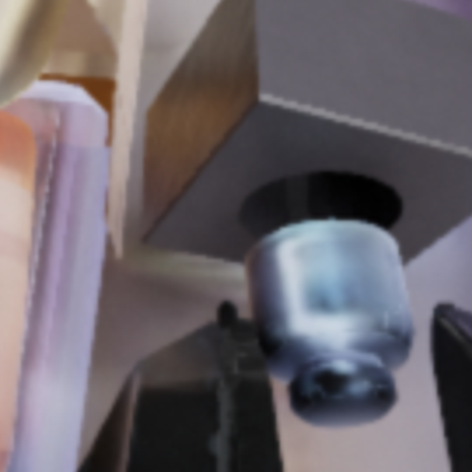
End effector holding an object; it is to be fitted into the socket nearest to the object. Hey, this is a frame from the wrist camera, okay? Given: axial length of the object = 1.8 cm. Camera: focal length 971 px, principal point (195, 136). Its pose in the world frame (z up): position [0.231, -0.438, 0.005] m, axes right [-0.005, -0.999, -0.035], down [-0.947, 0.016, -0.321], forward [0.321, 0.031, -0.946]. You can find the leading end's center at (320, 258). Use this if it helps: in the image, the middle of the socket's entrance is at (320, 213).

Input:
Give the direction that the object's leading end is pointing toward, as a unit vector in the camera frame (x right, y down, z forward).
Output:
[-0.06, -0.79, 0.61]
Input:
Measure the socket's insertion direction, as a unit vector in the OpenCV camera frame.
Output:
[0.00, -0.83, 0.57]
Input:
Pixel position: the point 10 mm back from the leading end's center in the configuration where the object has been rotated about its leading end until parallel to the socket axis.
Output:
(326, 341)
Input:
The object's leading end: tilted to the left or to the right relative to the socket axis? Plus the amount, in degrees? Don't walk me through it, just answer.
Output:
4.0° left
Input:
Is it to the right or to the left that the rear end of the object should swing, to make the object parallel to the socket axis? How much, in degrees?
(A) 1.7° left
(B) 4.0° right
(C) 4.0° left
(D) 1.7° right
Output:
C
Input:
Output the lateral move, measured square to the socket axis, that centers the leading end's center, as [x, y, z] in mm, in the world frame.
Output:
[-0.2, -0.5, -0.8]
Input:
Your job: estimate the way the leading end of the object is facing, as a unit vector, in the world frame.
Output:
[0.95, 0.06, -0.32]
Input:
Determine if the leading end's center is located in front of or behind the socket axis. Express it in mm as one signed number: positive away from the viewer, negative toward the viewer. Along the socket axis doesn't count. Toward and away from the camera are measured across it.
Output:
-0.9
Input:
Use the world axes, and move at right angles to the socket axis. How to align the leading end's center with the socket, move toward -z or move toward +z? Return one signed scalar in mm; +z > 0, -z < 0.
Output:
-0.8
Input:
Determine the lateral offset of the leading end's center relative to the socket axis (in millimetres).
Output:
1.0
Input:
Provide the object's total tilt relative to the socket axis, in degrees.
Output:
4.7
